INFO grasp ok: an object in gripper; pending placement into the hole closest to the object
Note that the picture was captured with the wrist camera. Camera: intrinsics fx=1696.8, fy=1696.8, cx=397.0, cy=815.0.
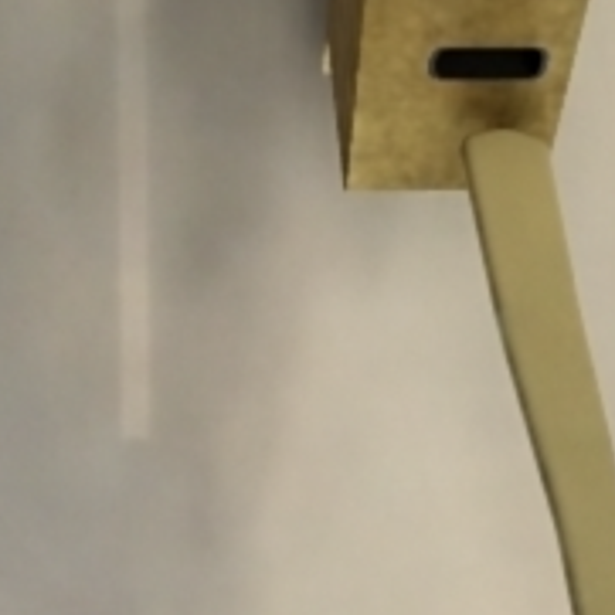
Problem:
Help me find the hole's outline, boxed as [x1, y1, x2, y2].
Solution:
[434, 48, 542, 78]

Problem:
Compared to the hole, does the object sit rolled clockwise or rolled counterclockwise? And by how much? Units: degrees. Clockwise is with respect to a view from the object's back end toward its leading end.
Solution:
Clockwise, 6°

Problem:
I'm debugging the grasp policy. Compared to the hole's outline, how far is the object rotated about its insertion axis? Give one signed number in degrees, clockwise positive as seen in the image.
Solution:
6°

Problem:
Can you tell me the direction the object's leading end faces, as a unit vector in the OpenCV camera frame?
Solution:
[-0.11, -0.92, 0.39]

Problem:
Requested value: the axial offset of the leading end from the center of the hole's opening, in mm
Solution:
2 mm

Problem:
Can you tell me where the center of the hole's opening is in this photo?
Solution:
[488, 63]

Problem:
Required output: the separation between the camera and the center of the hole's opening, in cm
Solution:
23.3 cm

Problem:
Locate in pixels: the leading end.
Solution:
[501, 133]

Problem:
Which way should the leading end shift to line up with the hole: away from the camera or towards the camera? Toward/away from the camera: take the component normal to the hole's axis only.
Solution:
Towards

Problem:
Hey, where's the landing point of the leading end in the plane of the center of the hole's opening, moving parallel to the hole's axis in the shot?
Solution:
[499, 120]

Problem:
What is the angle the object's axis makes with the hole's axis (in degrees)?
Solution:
1°
